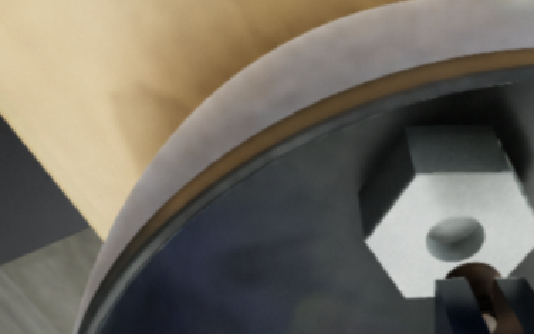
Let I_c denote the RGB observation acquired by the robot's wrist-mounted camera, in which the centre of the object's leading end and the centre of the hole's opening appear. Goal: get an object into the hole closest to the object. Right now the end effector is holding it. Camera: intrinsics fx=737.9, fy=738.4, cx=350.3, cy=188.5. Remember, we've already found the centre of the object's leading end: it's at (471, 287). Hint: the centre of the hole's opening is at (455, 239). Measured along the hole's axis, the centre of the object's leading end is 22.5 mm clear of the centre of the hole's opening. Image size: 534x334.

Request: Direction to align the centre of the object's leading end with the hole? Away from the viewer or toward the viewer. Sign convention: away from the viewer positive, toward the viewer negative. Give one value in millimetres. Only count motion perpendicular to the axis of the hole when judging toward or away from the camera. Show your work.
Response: Leading end at (471, 287), hole at (455, 239)
Gap along the axis ≈ 22.5 mm
Pushed straight in, it lands at (454, 228)
Its miss has a component of 10.3 px toward the viewer
Scale that way ≈ 2.88 px/mm
Offset = 10.3 / 2.88 = 3.6 mm
So: 3.6
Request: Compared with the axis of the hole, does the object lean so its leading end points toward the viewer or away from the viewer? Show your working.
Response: Leading end at (471, 287)
10 mm back along its center line: (479, 314)
If it were straight, that would be at (480, 316)
The difference has a component of 3.0 px toward the viewer
At about 3.07 px/mm, that's 3.0 / 3.07 = 1.0 mm
Its rear end leans asin(1.0 / 10) = 6° that way, so its leading end points away from the viewer
So: Away
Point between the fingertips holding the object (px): (479, 319)
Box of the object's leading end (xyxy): [440, 261, 503, 311]
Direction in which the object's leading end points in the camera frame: [-0.02, -0.50, 0.87]
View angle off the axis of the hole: 41 degrees
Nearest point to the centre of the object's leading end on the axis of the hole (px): (472, 297)
